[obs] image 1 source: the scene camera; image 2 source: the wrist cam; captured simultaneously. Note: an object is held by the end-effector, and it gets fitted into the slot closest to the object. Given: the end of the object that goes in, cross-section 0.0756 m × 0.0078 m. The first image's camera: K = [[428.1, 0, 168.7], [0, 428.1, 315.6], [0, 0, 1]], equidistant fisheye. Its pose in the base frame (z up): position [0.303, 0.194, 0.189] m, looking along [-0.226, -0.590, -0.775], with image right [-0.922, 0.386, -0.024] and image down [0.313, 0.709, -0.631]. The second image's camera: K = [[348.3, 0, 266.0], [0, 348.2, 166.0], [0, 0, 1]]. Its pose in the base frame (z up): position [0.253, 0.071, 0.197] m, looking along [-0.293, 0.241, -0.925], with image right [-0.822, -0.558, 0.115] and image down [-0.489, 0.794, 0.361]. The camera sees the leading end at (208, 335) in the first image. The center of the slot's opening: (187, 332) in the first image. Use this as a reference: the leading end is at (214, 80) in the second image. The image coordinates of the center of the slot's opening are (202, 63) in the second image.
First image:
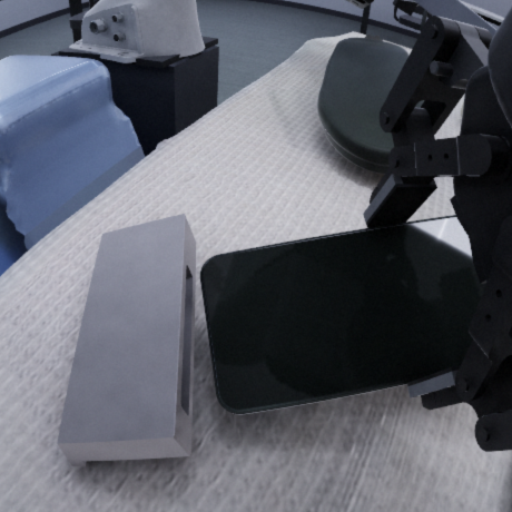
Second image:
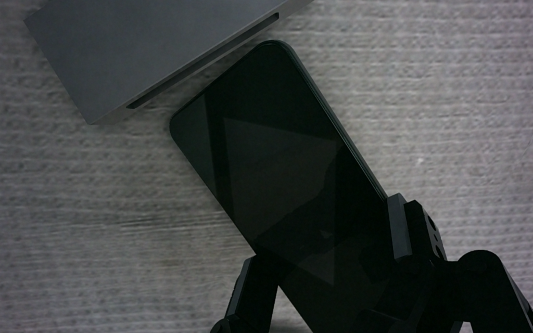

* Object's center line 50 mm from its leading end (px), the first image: (316, 316)
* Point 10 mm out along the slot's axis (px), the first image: (209, 329)
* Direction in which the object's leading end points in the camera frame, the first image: [-0.97, 0.17, 0.18]
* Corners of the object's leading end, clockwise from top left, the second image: (166, 118), (265, 37), (271, 36), (174, 115)
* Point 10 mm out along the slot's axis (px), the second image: (213, 82)
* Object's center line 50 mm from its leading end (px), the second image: (275, 169)
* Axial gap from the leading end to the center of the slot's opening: 8.4 mm
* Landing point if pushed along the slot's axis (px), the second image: (205, 64)
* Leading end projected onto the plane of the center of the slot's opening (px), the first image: (190, 338)
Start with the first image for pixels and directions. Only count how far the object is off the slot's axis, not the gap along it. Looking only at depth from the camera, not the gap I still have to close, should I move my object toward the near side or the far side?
Toward the near side.
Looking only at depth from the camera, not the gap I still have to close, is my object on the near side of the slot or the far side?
It's on the far side.
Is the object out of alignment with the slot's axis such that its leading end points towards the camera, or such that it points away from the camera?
Towards
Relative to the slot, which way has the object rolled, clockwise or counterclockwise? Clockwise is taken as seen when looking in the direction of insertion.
Counterclockwise
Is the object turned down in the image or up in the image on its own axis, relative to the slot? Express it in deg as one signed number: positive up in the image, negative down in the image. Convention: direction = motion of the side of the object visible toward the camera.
-22
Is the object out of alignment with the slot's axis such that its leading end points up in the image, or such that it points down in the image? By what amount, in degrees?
0 degrees
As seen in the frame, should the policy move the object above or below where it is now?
Above
